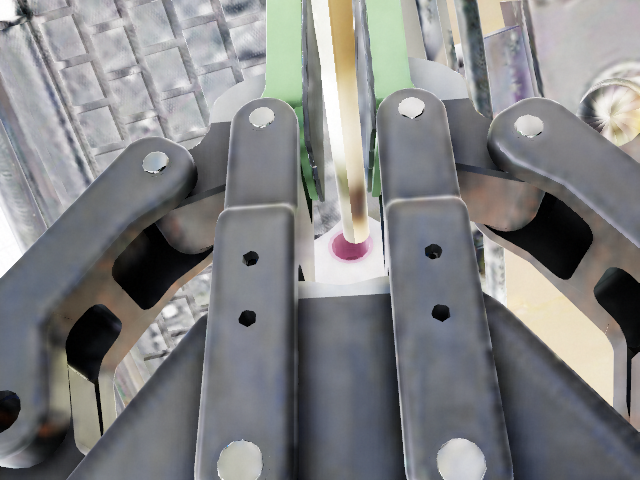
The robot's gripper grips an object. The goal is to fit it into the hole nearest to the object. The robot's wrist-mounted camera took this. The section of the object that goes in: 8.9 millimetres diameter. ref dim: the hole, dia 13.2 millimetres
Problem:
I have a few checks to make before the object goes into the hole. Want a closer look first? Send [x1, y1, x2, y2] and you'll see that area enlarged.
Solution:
[290, 140, 430, 280]
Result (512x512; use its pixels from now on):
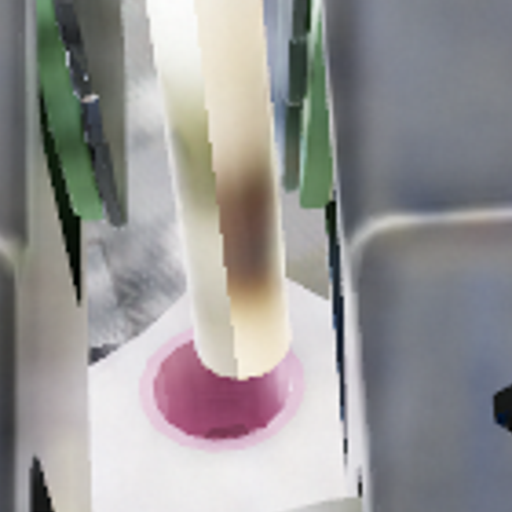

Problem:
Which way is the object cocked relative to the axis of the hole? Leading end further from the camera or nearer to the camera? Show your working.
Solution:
If it were straight, the object would be seen about 40° from end-on
It's seen about 37° from end-on
Its tail end leans 40 - 37 = 3° nearer to the camera, so its leading end points further from the camera
So: further

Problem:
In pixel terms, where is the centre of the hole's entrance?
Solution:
(221, 385)

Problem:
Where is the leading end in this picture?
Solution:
(243, 340)

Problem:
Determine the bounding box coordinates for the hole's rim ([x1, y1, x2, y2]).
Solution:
[153, 333, 290, 440]

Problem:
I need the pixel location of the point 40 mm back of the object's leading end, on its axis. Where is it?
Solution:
(210, 37)

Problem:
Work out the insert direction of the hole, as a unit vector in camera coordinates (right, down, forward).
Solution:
[0.12, 0.63, 0.77]

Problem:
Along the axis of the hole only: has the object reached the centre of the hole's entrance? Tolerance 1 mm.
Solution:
no

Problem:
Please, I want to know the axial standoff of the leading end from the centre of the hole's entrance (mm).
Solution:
6.2 mm

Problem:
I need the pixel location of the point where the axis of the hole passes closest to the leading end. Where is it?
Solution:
(216, 344)

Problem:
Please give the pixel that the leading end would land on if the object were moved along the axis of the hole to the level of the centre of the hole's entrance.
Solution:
(247, 381)

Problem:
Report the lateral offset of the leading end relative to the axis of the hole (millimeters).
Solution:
2.5 mm
